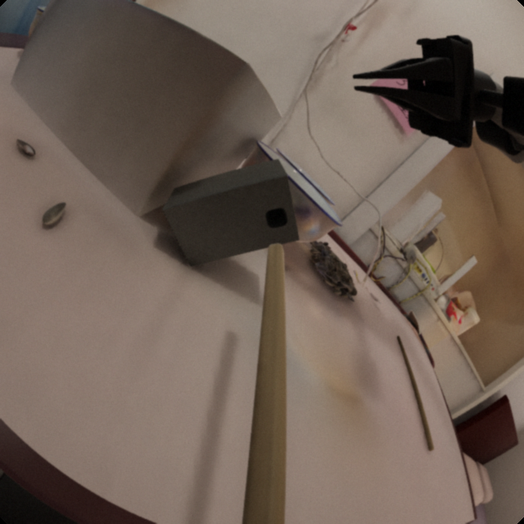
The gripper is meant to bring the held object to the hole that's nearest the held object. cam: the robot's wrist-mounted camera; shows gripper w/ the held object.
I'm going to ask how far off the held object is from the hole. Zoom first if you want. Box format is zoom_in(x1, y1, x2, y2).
zoom_in(200, 170, 340, 310)
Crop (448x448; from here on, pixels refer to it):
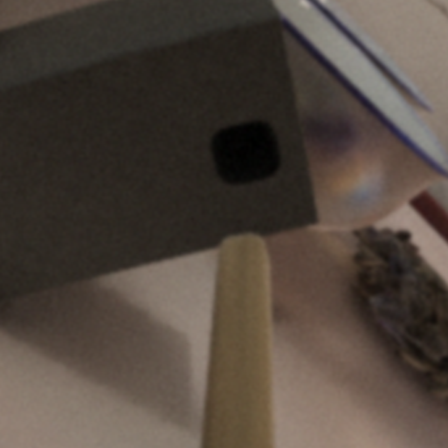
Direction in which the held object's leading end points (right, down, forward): [0.06, -0.50, 0.86]
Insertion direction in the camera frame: [-0.08, -0.62, 0.78]
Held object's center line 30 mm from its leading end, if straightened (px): (277, 405)
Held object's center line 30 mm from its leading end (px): (240, 377)

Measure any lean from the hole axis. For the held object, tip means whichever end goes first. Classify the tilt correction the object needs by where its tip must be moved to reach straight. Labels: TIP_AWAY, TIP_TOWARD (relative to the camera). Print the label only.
TIP_TOWARD

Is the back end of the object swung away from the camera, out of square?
No
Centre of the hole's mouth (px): (246, 153)
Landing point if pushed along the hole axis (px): (220, 147)

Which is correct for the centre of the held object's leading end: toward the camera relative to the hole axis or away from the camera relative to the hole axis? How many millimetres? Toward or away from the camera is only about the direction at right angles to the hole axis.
Toward, 2.6 mm
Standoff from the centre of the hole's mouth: 32.1 mm

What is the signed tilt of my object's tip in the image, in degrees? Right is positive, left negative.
6°

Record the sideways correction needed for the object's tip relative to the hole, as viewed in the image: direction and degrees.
Left, 6°
